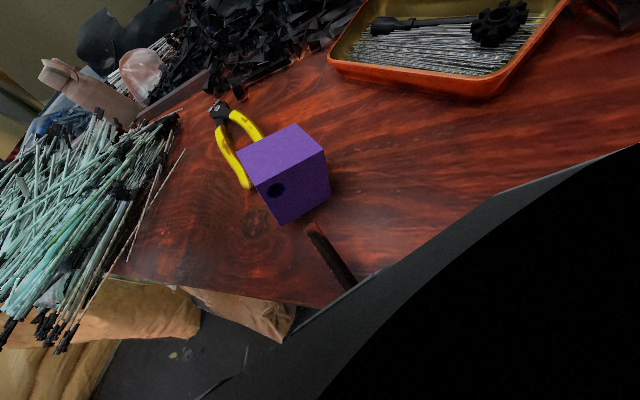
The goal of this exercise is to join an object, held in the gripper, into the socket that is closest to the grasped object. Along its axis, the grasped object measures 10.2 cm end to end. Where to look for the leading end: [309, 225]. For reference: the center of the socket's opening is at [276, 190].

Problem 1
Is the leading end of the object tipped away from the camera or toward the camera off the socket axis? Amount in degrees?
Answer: 15° toward
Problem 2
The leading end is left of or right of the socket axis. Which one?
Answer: right
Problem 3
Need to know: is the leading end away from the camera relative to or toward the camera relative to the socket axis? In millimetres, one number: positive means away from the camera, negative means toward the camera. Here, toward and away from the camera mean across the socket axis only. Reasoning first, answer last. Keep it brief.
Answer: Leading end at [309, 225], socket at [276, 190]
Gap along the axis ≈ 27.7 mm
Pushed straight in, it lands at [286, 193]
Its miss has a component of 8.4 px away from the camera
Scale that way ≈ 1.16 px/mm
Offset = 8.4 / 1.16 = 7.2 mm
Final answer: 7.2
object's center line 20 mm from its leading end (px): [331, 257]
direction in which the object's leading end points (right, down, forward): [-0.57, -0.75, 0.34]
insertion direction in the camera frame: [-0.52, -0.63, 0.58]
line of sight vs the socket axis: 46°
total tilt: 15°
